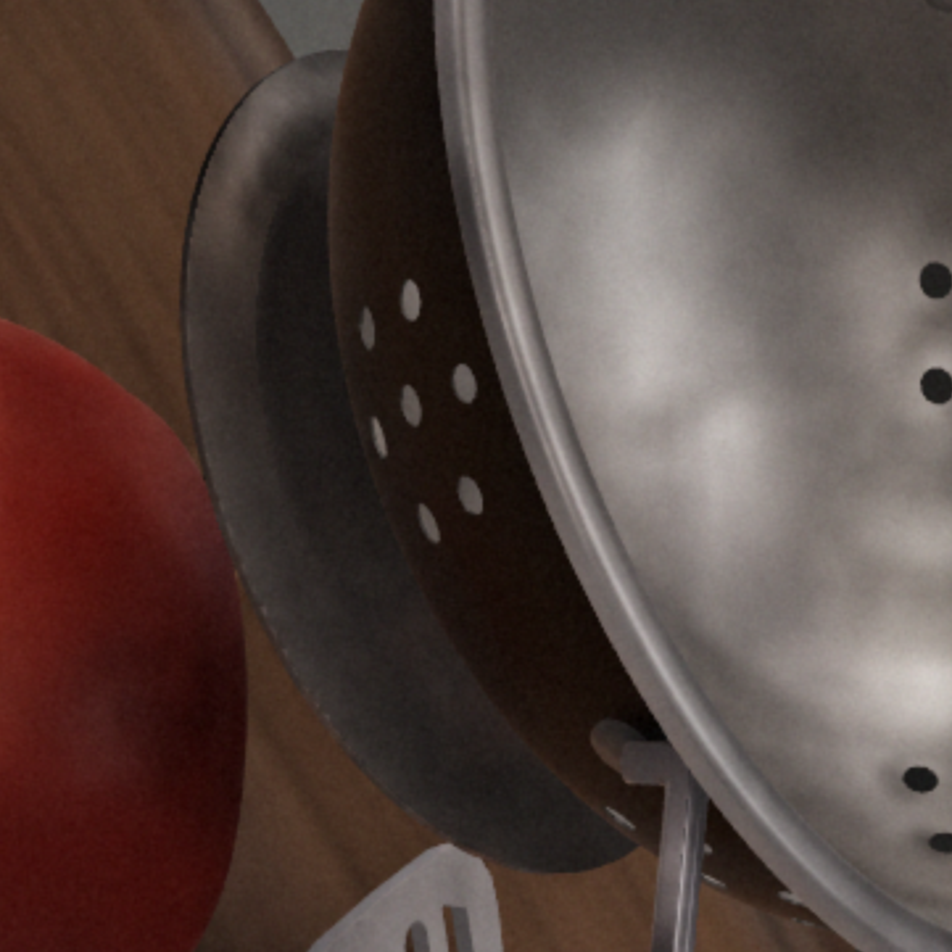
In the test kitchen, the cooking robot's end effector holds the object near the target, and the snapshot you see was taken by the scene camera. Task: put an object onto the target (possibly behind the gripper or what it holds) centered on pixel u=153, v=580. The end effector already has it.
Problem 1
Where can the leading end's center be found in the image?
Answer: (458, 460)
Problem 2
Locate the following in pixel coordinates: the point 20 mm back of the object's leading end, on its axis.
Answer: (690, 376)
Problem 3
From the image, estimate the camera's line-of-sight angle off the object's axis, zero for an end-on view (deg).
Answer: 57
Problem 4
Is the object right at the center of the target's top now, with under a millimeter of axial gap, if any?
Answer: no
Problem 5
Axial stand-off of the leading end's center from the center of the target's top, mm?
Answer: 29.0 mm
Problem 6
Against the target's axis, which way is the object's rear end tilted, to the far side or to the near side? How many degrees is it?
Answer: 1° to the far side
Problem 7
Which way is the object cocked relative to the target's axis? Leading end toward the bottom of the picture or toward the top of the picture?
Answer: up
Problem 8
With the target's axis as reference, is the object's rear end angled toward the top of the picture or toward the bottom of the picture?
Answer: down
